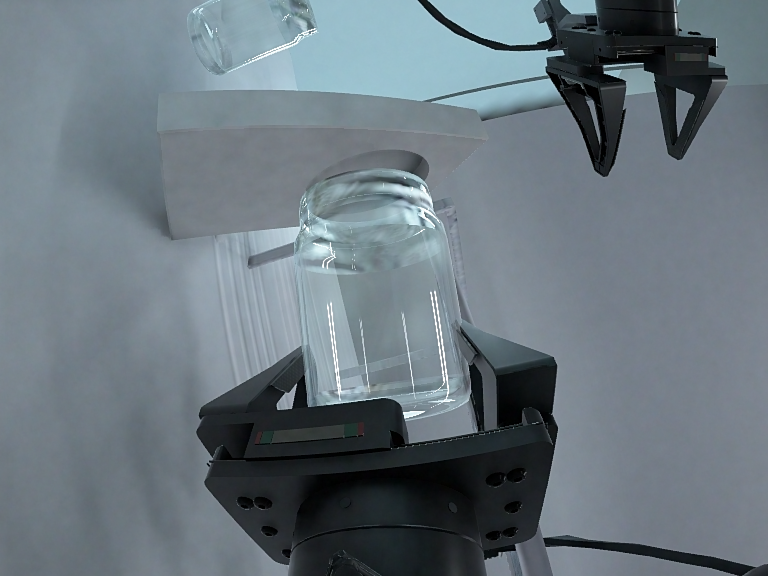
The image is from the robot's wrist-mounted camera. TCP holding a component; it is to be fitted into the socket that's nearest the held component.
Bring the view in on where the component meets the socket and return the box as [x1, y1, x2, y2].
[150, 30, 510, 390]
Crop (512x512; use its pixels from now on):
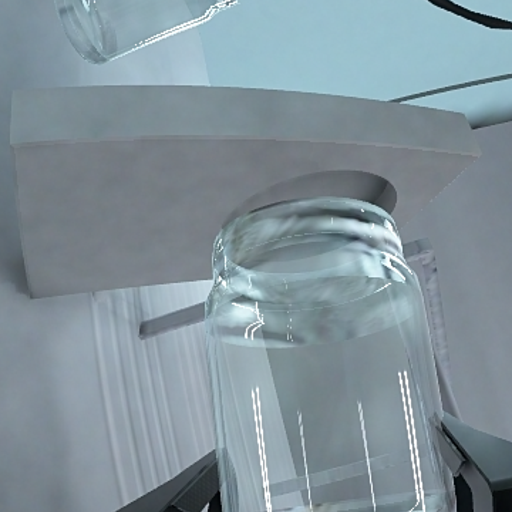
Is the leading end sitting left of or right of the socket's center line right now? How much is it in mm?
left, 3.7 mm
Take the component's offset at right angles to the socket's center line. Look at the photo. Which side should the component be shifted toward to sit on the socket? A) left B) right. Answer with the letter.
B
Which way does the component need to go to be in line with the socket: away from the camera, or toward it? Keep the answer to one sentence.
It needs to go away from the camera.
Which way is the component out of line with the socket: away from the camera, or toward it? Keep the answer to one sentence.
It is out of line toward the camera.
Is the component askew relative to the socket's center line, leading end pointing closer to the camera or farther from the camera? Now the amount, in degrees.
farther, 1°
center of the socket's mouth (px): [309, 221]
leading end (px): [304, 241]
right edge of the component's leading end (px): [395, 228]
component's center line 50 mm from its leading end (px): [321, 372]
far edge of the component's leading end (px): [314, 274]
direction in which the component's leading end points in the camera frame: [-0.13, -0.97, 0.21]
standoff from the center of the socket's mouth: 11.5 mm
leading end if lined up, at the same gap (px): [316, 247]
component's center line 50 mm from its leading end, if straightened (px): [339, 369]
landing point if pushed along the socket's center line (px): [297, 215]
